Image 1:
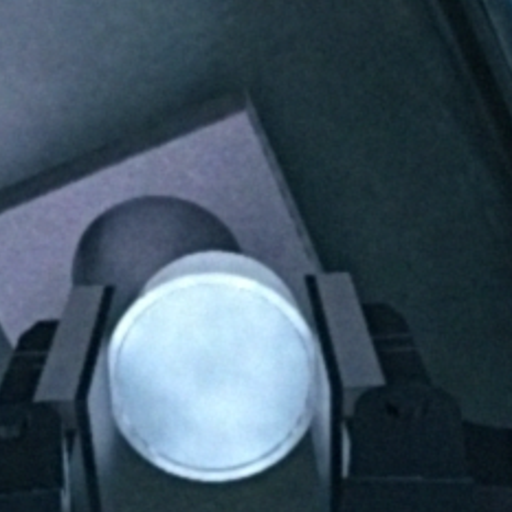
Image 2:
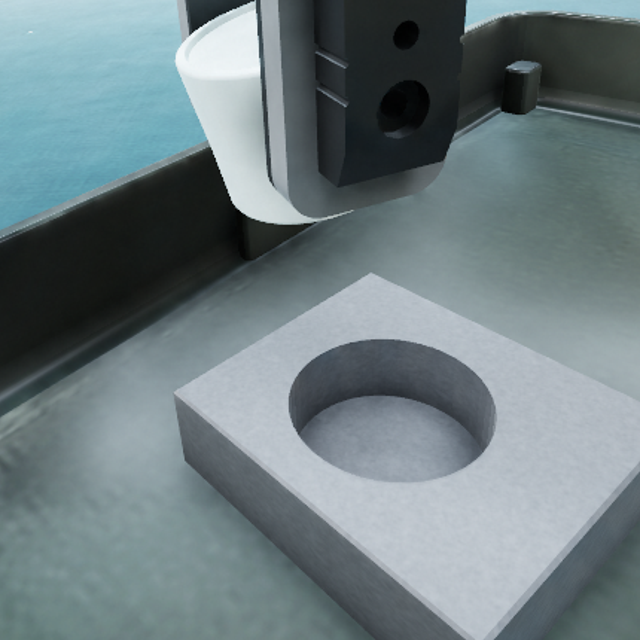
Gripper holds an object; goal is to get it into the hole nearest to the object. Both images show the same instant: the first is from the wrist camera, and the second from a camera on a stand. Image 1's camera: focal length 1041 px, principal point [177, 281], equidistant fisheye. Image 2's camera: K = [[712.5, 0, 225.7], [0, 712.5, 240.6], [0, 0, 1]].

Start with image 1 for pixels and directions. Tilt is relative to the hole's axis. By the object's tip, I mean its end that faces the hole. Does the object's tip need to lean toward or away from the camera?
It needs to lean toward the camera.

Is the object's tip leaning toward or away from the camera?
It's leaning away from the camera.

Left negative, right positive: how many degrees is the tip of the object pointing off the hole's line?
2°

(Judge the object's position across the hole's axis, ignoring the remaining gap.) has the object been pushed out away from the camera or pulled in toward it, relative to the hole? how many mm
pulled in toward the camera, 8 mm

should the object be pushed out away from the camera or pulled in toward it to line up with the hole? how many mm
pushed out away from the camera, 8 mm

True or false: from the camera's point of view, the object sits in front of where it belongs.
True

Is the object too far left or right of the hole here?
right

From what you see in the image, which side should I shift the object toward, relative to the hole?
The left

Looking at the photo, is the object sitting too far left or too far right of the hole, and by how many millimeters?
Too far right, 11 mm
